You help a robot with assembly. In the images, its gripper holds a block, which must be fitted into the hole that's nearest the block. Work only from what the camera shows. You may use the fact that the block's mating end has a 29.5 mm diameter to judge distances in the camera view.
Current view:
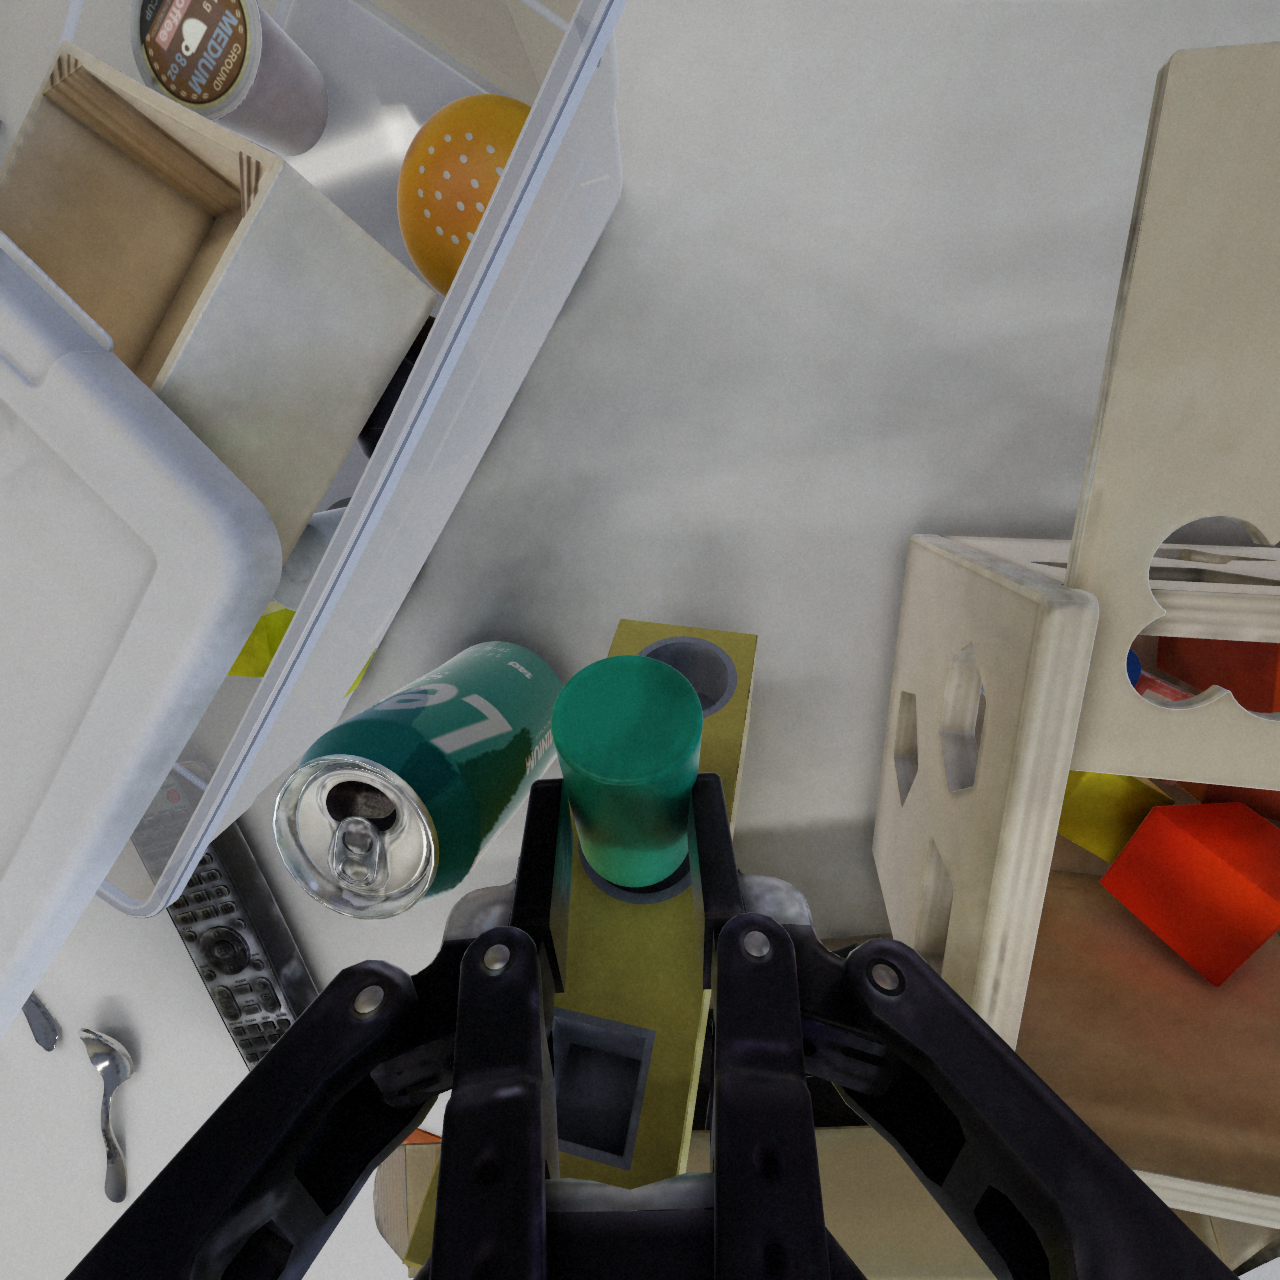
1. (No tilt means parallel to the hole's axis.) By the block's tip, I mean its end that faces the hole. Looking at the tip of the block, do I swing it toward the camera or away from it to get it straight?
Toward
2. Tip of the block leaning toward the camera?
No
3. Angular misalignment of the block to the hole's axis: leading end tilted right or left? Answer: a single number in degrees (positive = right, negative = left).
-1
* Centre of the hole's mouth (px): (644, 837)
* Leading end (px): (635, 831)
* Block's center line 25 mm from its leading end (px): (632, 791)
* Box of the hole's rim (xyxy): [588, 788, 700, 893]
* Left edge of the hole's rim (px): (588, 846)
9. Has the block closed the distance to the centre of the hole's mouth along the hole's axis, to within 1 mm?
No
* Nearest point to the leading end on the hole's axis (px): (642, 829)
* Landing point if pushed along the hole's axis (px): (637, 840)
